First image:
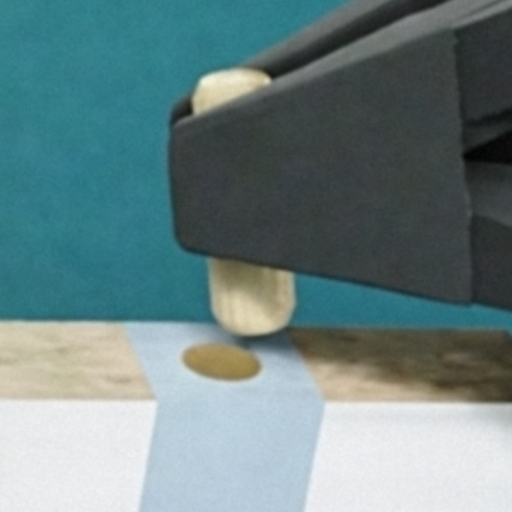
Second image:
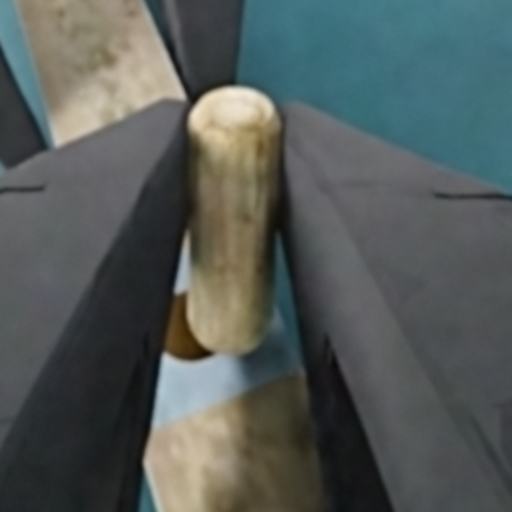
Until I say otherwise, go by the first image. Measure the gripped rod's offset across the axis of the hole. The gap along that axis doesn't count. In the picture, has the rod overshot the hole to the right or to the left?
It has overshot to the right.
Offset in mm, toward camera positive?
-4 mm
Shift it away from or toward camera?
Toward
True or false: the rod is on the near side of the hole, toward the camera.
False
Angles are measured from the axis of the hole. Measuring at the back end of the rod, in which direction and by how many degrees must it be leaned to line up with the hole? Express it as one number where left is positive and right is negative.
-13°
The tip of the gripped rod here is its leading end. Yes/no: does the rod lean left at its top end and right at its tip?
yes
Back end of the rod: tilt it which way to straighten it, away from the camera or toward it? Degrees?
Toward the camera, 6°
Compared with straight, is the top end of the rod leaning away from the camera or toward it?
Away
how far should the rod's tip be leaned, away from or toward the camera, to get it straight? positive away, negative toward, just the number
+6°
